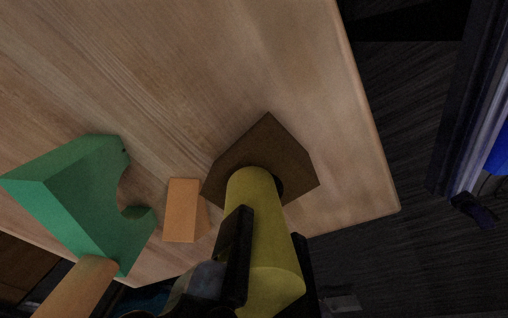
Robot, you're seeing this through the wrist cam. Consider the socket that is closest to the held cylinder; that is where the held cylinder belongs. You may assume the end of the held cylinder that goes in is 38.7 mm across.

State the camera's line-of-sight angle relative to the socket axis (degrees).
44°
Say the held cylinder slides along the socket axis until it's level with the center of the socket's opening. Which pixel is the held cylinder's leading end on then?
(251, 182)
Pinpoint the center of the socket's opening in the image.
(259, 190)
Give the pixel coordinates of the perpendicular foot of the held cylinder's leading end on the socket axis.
(258, 194)
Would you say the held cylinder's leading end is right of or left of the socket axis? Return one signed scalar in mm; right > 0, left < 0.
-7.0
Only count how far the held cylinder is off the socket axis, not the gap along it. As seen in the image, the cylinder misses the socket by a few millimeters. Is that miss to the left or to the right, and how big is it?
To the left, 7.0 mm
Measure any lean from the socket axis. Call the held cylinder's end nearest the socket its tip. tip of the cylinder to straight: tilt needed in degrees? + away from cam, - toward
-9°
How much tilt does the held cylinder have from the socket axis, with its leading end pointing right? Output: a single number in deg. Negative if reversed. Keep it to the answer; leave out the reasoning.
-7
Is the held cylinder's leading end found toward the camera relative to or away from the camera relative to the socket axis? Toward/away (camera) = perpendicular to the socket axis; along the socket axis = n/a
Toward
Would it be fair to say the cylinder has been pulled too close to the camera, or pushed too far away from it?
pulled
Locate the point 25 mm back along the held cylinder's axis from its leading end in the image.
(252, 209)
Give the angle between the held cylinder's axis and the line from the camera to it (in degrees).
35°
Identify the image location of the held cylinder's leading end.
(250, 187)
